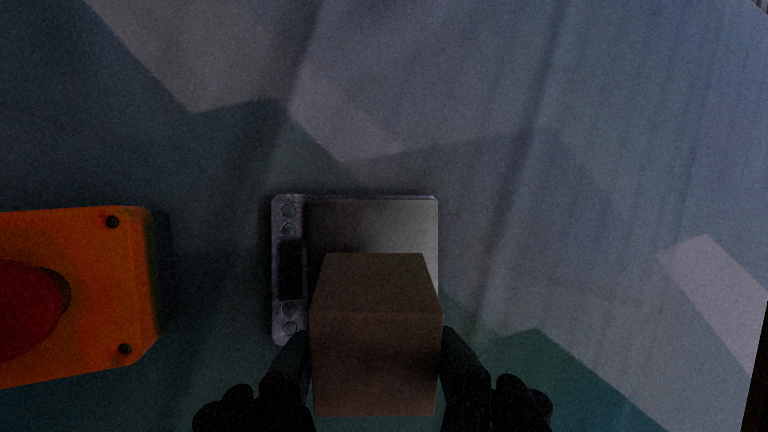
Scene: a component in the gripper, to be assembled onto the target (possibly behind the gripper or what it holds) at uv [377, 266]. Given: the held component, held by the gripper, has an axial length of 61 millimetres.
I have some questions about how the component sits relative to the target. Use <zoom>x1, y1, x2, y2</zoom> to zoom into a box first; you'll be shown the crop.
<zoom>200, 60, 510, 370</zoom>
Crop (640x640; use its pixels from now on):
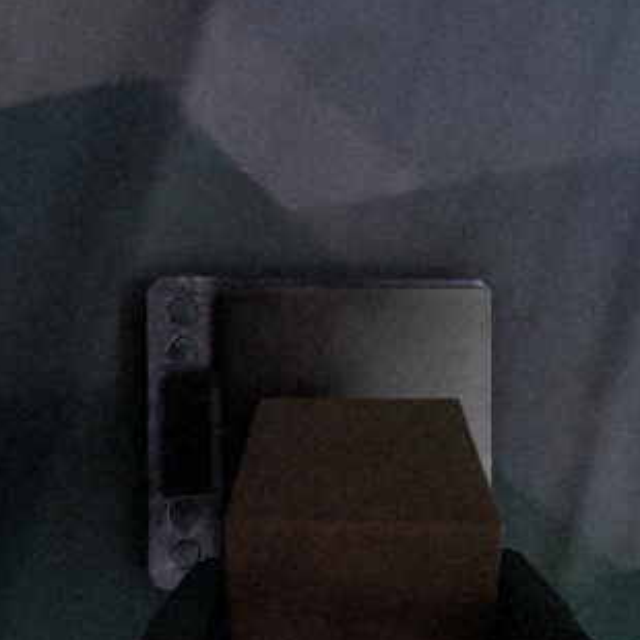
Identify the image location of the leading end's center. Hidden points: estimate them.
[359, 485]
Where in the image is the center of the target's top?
[366, 425]
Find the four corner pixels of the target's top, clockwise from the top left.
[219, 283], [493, 285], [494, 549], [222, 583]
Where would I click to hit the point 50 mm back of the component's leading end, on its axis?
[362, 603]
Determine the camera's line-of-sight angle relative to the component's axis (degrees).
33 degrees
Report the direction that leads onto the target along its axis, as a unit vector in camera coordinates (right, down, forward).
[-0.30, -0.01, 0.95]
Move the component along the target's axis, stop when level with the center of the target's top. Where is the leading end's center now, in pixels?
[335, 463]
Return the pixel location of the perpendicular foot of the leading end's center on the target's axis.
[393, 441]
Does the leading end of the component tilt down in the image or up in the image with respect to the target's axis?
up
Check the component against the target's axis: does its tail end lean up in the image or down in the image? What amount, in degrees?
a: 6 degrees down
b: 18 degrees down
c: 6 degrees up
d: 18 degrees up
b
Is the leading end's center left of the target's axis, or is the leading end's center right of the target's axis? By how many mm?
left, 11.2 mm
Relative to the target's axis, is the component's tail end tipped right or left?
left
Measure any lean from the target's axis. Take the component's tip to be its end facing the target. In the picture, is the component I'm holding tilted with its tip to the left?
No
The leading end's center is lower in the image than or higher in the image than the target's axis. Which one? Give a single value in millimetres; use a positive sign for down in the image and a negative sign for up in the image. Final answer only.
13.0
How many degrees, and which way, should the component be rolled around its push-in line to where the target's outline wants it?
2° clockwise.
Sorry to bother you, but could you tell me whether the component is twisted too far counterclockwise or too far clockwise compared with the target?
Counterclockwise
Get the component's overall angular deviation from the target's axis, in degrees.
23 degrees
